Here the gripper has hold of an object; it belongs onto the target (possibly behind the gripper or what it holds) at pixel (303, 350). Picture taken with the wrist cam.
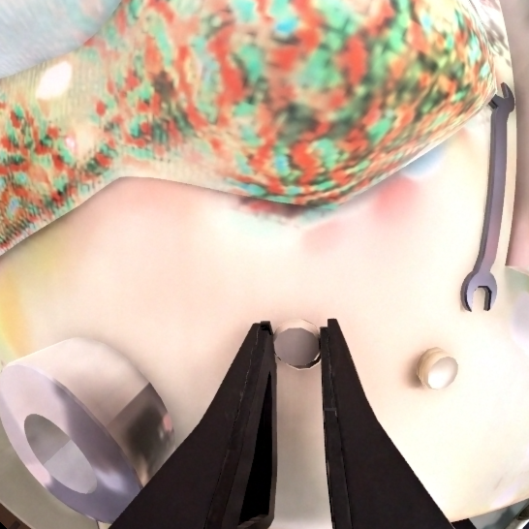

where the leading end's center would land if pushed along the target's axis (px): (296, 336)
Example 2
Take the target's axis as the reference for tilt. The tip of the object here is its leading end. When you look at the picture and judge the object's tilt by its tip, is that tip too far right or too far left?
The tip is too far right.
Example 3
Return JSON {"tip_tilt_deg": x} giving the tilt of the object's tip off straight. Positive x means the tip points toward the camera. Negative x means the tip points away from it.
{"tip_tilt_deg": 11}
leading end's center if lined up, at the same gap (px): (304, 354)
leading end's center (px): (297, 340)
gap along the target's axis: 4.4 mm
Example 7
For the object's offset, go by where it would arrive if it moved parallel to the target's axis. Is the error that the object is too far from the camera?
No
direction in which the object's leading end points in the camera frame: [0.02, -0.22, 0.98]
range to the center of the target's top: 9.8 cm
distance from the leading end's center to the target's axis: 5.4 mm
